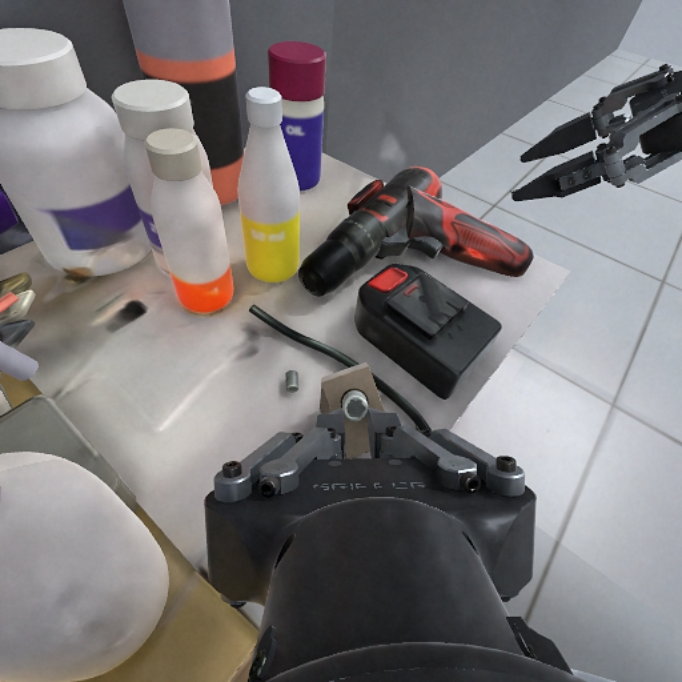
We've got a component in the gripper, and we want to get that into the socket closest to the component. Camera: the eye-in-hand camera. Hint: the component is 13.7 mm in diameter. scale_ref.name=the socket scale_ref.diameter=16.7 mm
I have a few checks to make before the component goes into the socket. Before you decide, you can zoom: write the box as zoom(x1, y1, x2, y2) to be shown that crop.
zoom(300, 310, 440, 450)
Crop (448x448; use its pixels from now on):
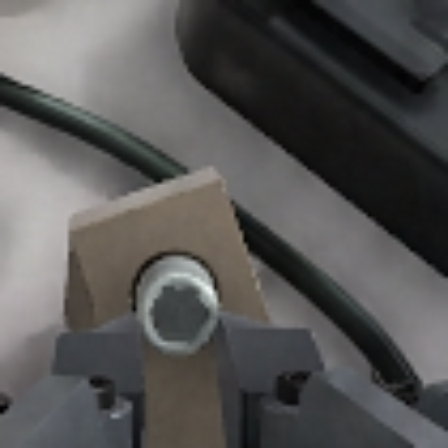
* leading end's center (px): (175, 294)
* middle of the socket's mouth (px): (175, 294)
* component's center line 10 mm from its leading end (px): (177, 305)
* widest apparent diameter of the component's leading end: 77 px
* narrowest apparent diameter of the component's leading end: 75 px
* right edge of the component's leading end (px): (213, 294)
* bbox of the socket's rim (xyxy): [129, 249, 220, 339]
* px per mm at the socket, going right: 5.4
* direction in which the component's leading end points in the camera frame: [0.01, -0.06, 1.00]
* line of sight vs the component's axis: 12°
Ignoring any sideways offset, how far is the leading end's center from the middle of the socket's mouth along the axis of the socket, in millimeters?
Can't tell exactly from nearly end-on: roughly 0 to 23 mm. A side view would help.
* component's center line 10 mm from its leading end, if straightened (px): (178, 304)
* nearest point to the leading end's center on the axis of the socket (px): (177, 302)
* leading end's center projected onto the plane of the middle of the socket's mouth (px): (173, 286)
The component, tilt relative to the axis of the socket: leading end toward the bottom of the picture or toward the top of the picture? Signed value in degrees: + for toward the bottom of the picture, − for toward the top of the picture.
-2
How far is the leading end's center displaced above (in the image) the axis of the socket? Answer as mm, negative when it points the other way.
+2
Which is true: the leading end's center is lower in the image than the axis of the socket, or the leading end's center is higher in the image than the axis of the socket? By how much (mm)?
2 mm higher
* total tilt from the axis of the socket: 2°
